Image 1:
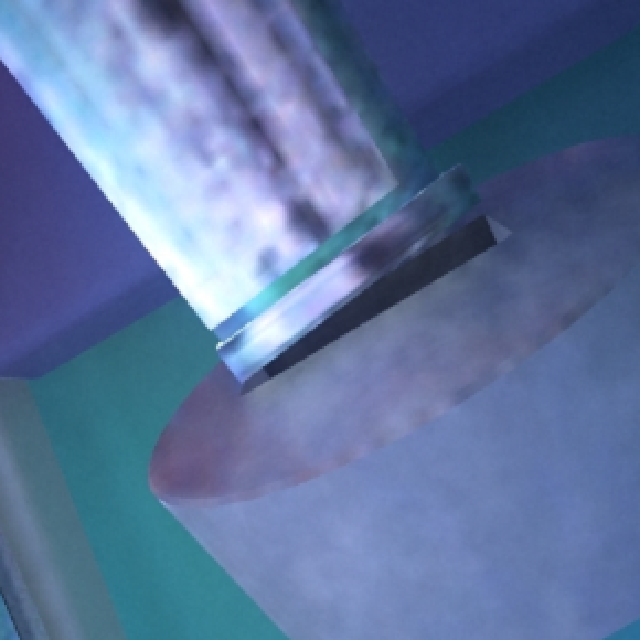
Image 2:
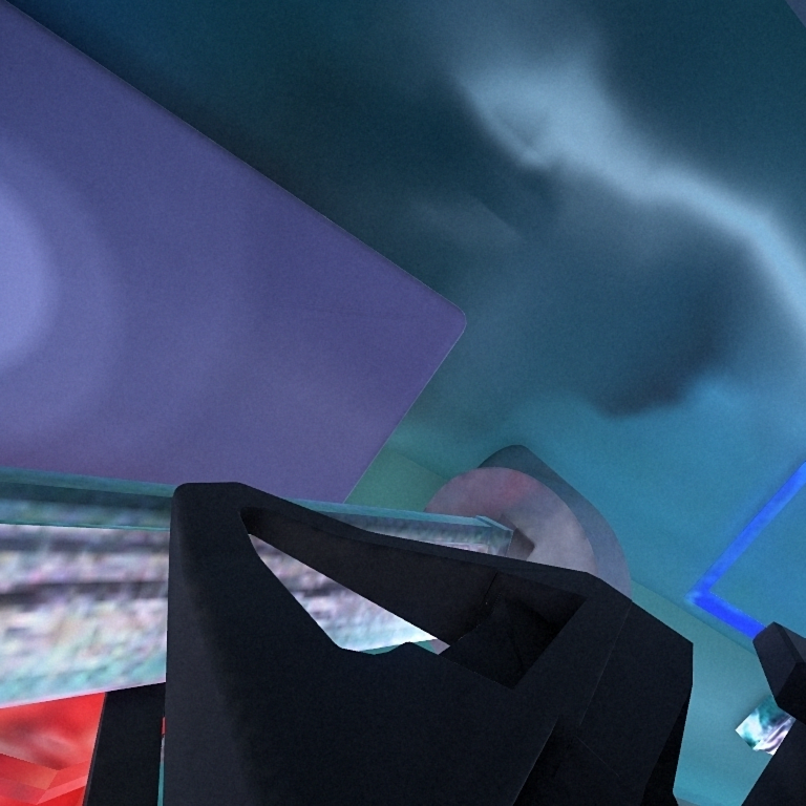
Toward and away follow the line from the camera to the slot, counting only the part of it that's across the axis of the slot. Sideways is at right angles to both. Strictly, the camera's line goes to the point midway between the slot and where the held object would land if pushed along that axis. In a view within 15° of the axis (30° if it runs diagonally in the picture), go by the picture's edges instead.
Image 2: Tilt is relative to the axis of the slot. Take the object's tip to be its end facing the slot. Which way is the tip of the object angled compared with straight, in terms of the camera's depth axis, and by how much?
Toward the camera, 6°
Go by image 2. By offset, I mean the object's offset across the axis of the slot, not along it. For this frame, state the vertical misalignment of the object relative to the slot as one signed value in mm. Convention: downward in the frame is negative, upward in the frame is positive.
-1 mm
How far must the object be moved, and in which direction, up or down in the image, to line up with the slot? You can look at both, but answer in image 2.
1 mm up
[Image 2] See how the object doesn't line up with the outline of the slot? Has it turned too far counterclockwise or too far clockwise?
counterclockwise
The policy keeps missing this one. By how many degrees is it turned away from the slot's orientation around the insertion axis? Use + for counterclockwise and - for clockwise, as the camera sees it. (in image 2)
18°
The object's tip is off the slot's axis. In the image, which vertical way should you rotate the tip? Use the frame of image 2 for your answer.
Up
